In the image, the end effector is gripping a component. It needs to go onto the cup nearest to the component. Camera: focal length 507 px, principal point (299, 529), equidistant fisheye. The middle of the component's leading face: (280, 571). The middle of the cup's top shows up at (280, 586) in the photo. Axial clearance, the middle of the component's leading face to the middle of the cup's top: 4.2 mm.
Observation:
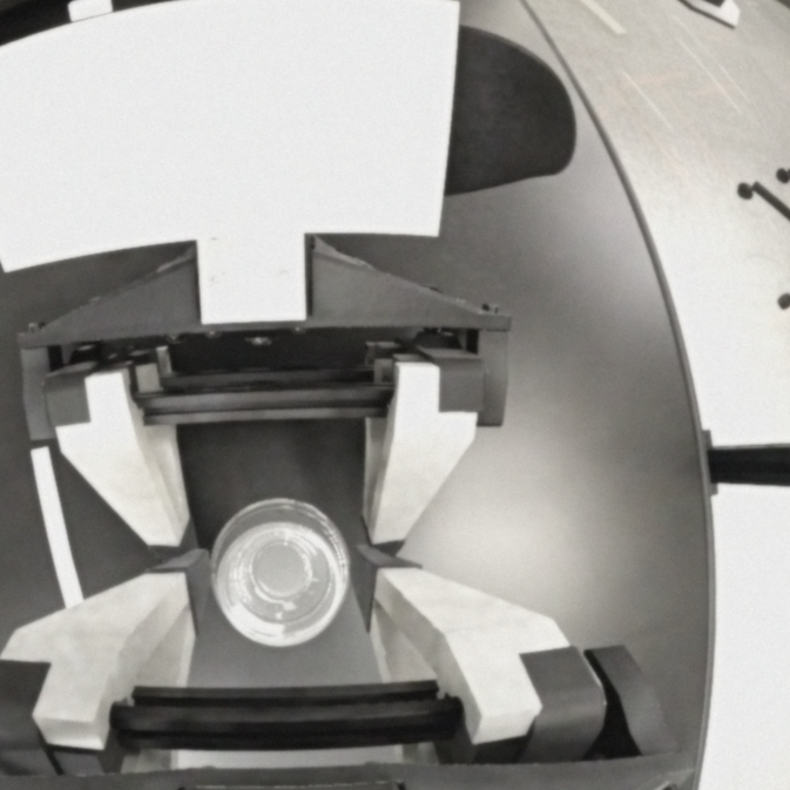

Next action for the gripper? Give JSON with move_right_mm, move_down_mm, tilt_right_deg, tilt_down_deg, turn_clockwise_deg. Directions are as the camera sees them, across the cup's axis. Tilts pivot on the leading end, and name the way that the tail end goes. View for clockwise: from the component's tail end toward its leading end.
{"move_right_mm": -0.2, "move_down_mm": 5.9, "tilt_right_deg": -1, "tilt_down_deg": 3, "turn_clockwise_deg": 0}
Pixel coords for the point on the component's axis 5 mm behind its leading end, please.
(280, 573)
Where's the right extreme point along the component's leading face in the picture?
(352, 570)
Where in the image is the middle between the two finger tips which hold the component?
(280, 573)
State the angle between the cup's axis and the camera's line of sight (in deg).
12°
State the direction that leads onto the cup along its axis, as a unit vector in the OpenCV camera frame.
[-0.02, -0.10, 1.00]
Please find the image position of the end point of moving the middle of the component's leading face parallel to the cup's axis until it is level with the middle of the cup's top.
(280, 569)
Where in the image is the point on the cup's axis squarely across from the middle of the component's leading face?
(279, 588)
